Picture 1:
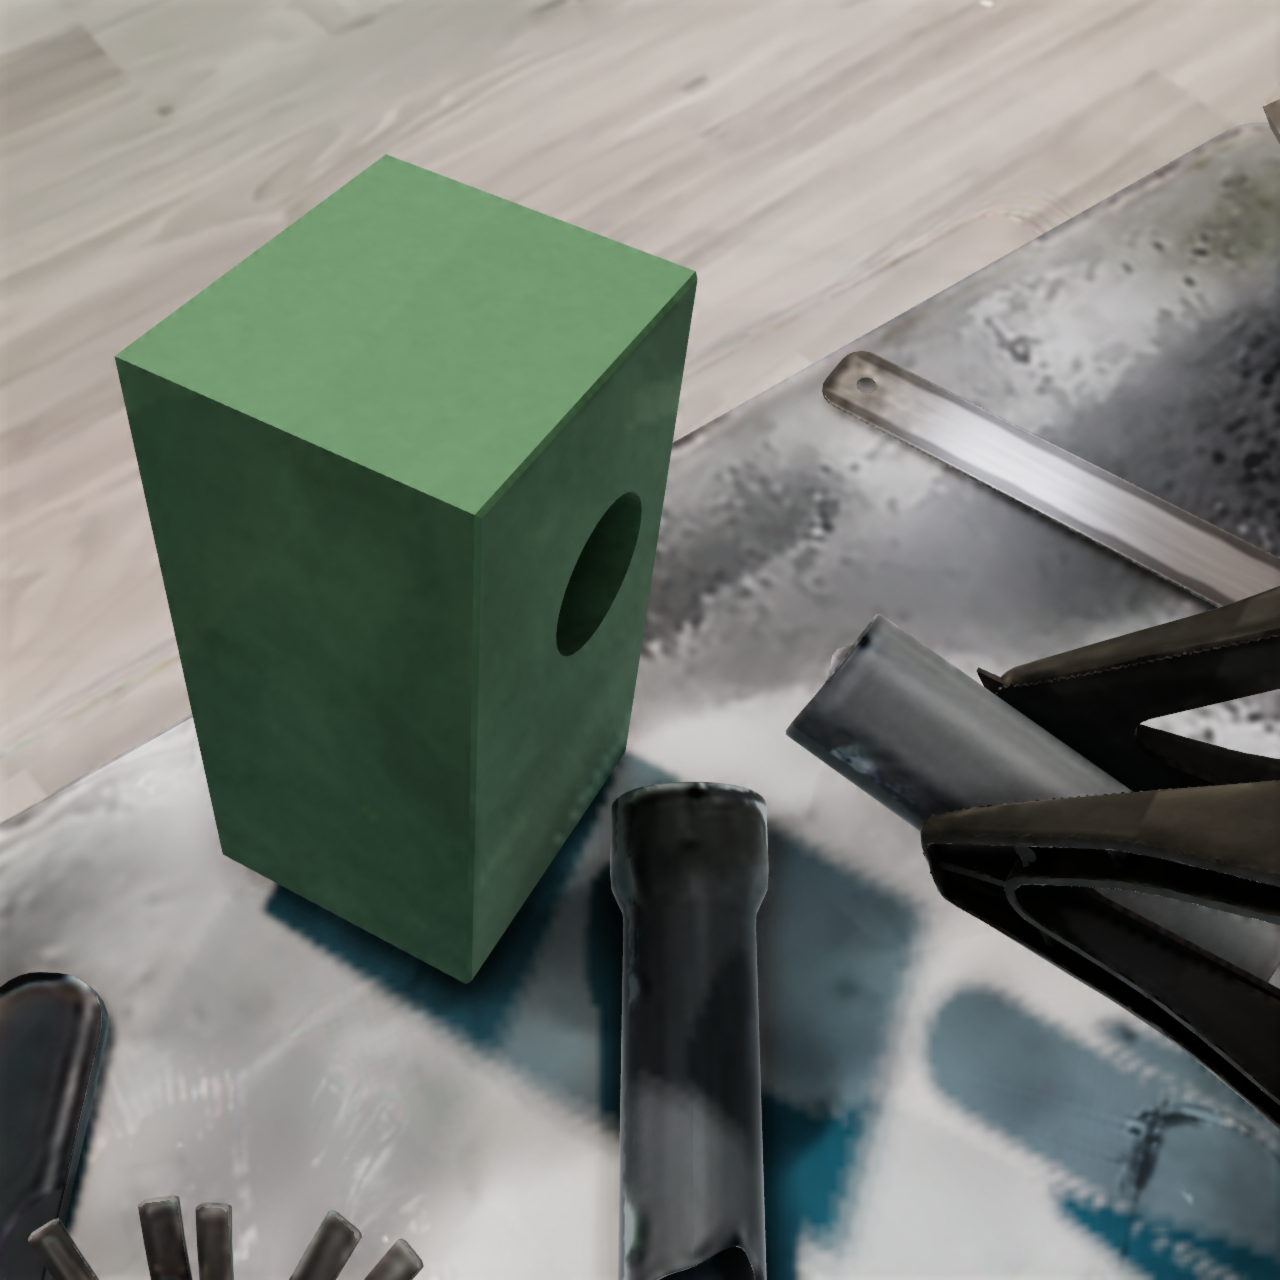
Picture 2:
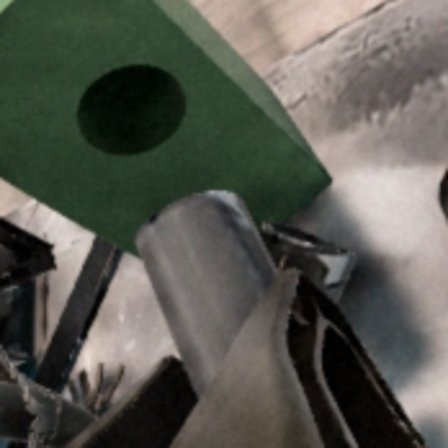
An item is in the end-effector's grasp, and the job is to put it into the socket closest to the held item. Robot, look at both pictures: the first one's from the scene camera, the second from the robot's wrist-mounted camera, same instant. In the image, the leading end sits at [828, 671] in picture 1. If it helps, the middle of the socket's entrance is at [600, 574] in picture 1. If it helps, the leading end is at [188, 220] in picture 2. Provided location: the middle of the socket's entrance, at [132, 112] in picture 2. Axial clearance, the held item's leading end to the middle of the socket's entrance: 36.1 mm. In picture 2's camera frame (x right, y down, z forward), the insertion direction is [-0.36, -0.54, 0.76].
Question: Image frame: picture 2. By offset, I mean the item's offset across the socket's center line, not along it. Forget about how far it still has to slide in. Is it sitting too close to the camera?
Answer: No
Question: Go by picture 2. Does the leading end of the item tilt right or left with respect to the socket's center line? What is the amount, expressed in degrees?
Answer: Left, 1°
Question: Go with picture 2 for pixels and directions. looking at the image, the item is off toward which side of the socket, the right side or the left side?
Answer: the right side
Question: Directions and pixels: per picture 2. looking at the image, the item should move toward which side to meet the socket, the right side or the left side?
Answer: the left side
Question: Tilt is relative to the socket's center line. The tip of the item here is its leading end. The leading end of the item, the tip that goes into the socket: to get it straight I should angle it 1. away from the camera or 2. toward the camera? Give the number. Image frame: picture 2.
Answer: 1
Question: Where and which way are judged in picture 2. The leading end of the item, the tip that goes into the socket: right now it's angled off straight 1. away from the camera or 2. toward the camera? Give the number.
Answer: 2
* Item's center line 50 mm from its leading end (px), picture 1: [1122, 880]
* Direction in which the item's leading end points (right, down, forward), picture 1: [-0.81, -0.58, 0.11]
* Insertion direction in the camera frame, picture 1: [-0.89, -0.40, 0.24]
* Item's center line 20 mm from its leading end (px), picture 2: [228, 312]
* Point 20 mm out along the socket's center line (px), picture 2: [152, 169]
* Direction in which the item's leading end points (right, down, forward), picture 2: [-0.41, -0.70, 0.58]
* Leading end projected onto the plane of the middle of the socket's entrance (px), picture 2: [145, 110]
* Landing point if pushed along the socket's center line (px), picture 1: [607, 573]
